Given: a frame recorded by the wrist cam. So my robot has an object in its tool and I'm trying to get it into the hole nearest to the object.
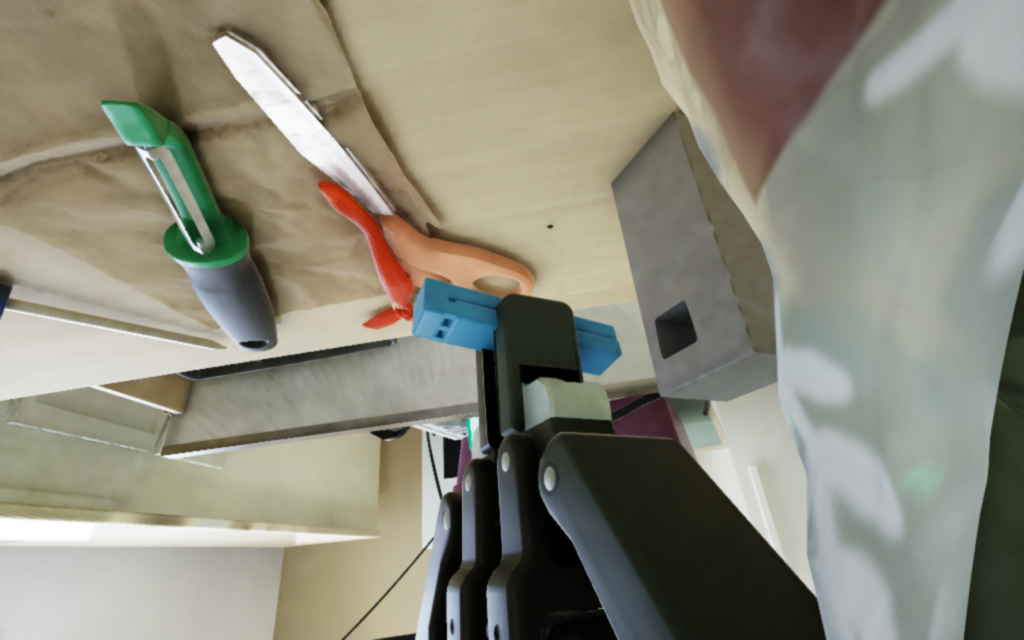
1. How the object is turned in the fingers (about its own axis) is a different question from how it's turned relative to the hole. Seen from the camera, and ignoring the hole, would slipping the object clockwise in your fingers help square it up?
Yes
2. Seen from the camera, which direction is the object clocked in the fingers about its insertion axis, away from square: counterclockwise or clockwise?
counterclockwise
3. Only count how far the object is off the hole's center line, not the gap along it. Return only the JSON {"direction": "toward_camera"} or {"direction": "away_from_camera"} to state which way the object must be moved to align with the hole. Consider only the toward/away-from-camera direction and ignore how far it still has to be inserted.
{"direction": "away_from_camera"}
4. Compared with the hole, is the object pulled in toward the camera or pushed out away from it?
Pulled in
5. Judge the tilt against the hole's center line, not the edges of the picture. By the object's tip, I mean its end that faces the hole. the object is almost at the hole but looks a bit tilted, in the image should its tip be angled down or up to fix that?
its tip should be angled up.
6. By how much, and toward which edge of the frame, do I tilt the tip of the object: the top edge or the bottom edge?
5° toward the top edge
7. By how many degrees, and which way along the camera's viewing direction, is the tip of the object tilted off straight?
2° toward the camera
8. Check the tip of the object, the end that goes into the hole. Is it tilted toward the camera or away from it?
Toward the camera
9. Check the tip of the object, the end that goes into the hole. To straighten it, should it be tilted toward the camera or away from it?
Away from it
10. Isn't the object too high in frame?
No
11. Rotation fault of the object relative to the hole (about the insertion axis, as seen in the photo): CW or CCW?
CCW
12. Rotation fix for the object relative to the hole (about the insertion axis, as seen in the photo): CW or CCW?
CW
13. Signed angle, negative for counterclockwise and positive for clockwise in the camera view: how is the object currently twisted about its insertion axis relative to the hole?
-12°
